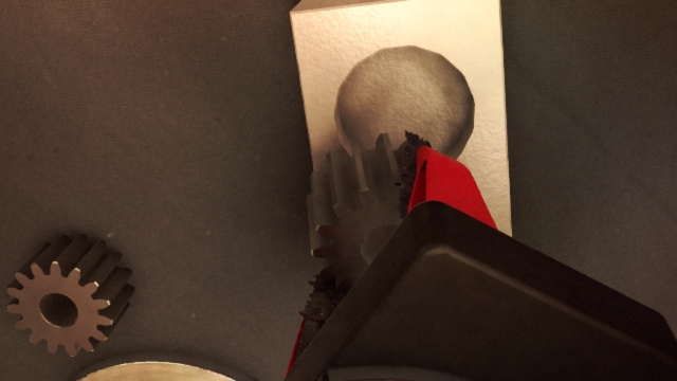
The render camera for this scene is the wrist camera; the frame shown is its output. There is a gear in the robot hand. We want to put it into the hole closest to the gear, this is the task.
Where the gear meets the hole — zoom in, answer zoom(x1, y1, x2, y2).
zoom(220, 10, 570, 360)
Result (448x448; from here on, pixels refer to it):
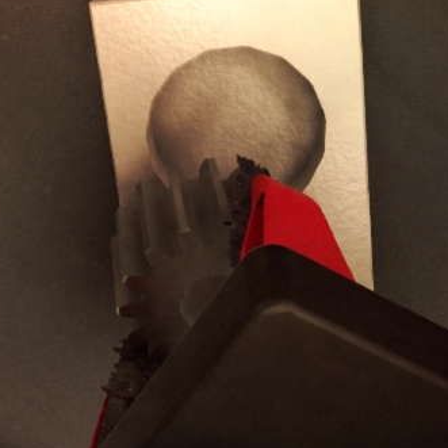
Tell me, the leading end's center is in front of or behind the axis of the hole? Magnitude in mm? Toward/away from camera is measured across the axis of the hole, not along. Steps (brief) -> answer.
Leading end at (200, 233), hole at (235, 135)
Gap along the axis ≈ 17.8 mm
Pushed straight in, it lands at (203, 206)
Its miss has a component of 73.4 px away from the viewer
Scale that way ≈ 3.8 px/mm
Offset = 73.4 / 3.8 = 19.3 mm
So: 19.3 mm behind
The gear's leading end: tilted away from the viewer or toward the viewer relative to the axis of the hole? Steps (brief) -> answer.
Leading end at (200, 233)
20 mm back along its center line: (212, 288)
If it were straight, that would be at (195, 269)
The difference has a component of 19.0 px away from the viewer
At about 4.15 px/mm, that's 19.0 / 4.15 = 4.6 mm
Its back end leans asin(4.6 / 20) = 13° that way, so its leading end points toward the viewer
So: Toward
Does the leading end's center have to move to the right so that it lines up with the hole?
Yes
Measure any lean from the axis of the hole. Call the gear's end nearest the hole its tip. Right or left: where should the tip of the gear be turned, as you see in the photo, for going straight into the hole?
right
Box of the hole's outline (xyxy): [146, 45, 326, 218]
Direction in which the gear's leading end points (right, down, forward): [-0.09, -0.59, 0.80]
